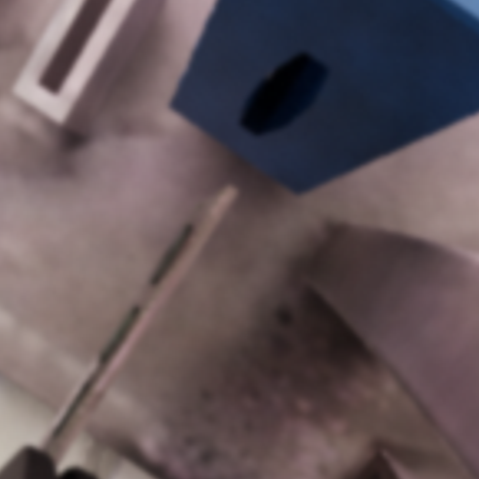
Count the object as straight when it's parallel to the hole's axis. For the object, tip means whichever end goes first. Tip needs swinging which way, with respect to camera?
Away from the camera.

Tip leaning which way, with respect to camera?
Toward the camera.

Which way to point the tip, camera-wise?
Away from the camera.
